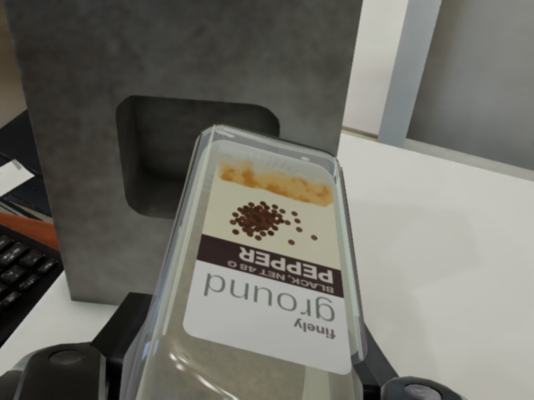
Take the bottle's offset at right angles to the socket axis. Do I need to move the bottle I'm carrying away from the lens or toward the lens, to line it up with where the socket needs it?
I need to move it toward the lens.
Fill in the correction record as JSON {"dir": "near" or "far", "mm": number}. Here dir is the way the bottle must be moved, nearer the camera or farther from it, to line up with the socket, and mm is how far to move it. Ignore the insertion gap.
{"dir": "near", "mm": 4.2}
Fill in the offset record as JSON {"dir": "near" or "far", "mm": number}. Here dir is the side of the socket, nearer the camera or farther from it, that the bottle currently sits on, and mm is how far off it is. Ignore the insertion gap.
{"dir": "far", "mm": 4.2}
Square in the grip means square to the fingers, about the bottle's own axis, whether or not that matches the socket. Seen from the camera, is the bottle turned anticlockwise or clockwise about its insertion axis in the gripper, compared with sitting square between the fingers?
Clockwise
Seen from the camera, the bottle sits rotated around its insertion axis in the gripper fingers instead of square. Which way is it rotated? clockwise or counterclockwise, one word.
clockwise
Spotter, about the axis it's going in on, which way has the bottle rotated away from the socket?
Clockwise
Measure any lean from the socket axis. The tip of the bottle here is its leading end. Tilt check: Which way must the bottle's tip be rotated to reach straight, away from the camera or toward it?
The tip must be rotated 7.4° toward the camera.
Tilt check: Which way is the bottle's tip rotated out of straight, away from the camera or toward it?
The tip is rotated 7.4° away from the camera.
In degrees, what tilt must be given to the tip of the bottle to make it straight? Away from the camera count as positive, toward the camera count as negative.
-7.4°
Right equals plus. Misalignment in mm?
18.7 mm
